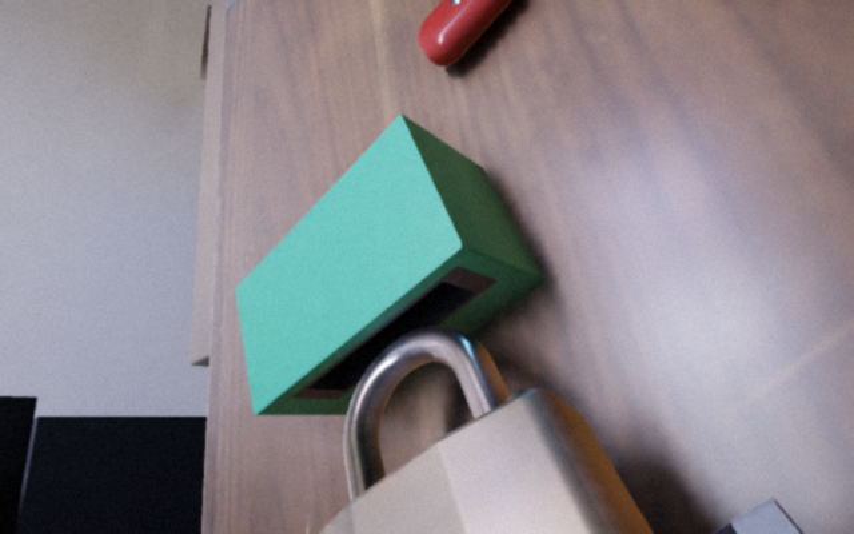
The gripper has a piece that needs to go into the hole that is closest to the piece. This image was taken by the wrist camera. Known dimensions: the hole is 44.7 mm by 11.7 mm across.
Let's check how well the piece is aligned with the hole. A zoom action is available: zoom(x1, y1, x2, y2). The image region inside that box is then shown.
zoom(240, 104, 670, 534)
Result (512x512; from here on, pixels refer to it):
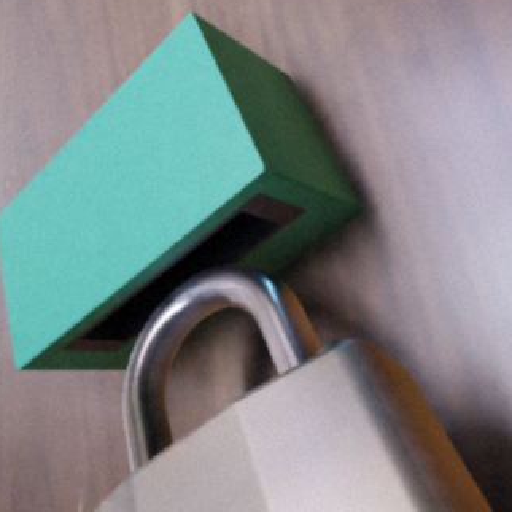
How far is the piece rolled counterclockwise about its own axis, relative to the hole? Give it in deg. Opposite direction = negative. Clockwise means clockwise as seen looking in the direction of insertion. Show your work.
Across its leading end, its midline runs from (157, 310) to (215, 264)
Matched to the hole, that would run from (162, 312) to (211, 261)
So it's rolled about 9° clockwise
Answer: -9
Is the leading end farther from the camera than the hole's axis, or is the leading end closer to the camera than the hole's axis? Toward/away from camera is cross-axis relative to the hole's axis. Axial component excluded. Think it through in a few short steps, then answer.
Leading end at (186, 287), hole at (175, 284)
Gap along the axis ≈ 2.2 mm
Pushed straight in, it lands at (182, 277)
Its miss has a component of 4.6 px closer to the camera
Scale that way ≈ 2.3 px/mm
Offset = 4.6 / 2.3 = 2.0 mm
Answer: closer
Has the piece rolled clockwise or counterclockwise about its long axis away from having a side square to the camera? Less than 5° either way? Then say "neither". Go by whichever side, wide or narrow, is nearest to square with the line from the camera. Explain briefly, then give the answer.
Across its leading end, its midline runs from (157, 310) to (215, 264)
Square to the camera, that would run from (148, 299) to (224, 275)
So it's rolled about 30° counterclockwise
Answer: counterclockwise
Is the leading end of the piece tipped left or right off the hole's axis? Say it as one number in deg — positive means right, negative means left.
1
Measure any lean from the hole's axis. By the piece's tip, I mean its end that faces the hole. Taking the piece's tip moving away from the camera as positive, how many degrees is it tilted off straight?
17°
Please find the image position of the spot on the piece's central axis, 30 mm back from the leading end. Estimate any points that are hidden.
(231, 439)
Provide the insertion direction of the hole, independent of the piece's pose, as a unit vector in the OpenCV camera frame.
[-0.32, -0.79, 0.52]
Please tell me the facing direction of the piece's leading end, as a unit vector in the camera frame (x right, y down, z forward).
[-0.26, -0.61, 0.75]
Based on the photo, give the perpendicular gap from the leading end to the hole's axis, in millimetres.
2.6 mm
